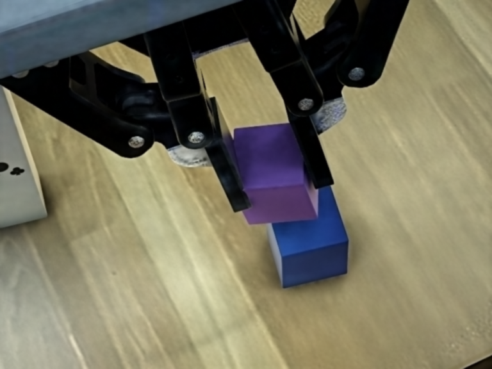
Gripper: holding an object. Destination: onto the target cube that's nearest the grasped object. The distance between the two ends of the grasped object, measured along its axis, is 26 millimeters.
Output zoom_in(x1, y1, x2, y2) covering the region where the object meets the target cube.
zoom_in(170, 120, 370, 320)
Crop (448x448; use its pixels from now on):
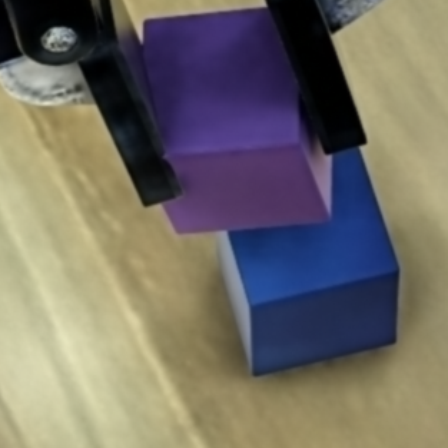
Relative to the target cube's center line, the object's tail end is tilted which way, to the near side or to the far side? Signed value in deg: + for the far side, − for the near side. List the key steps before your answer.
Bottom at (254, 160)
20 mm back along its center line: (227, 97)
If it were straight, that would be at (252, 92)
The difference has a component of 2.8 px to the near side
At about 5.38 px/mm, that's 2.8 / 5.38 = 0.5 mm
Its tail end leans asin(0.5 / 20) = 1° that way, so its bottom points to the far side
So: -1
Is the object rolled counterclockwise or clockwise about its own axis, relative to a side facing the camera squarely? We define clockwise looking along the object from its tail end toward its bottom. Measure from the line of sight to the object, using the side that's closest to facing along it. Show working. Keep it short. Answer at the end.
Across its bottom, its midline runs from (178, 167) to (332, 153)
Square to the camera, that would run from (182, 192) to (327, 128)
So it's rolled about 22° clockwise
So: Clockwise
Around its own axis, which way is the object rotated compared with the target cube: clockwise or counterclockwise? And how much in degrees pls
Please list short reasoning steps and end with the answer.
Across its bottom, its midline runs from (178, 167) to (332, 153)
Matched to the target cube, that would run from (180, 186) to (329, 134)
So it's rolled about 16° clockwise
So: 16° clockwise
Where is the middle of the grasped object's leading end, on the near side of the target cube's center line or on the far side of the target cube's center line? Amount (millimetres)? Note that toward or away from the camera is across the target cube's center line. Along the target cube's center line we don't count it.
3.7 mm to the far side
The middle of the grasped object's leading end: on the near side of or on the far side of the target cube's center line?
Far side
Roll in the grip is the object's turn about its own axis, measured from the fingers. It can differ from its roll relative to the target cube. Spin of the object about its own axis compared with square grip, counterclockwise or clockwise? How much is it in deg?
13° clockwise
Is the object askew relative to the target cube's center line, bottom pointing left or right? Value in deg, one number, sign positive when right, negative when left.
11
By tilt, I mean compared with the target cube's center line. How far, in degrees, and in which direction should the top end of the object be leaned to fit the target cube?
11° to the right
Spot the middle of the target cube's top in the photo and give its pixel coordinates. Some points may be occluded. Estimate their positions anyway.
(305, 223)
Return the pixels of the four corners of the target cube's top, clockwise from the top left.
(210, 176), (359, 142), (402, 271), (248, 307)
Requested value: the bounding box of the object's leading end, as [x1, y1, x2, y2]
[175, 85, 333, 236]
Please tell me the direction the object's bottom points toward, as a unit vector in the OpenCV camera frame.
[0.24, 0.50, 0.84]
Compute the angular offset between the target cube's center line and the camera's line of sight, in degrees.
31
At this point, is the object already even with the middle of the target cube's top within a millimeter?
No
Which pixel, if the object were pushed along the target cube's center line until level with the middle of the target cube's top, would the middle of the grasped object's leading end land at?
(256, 205)
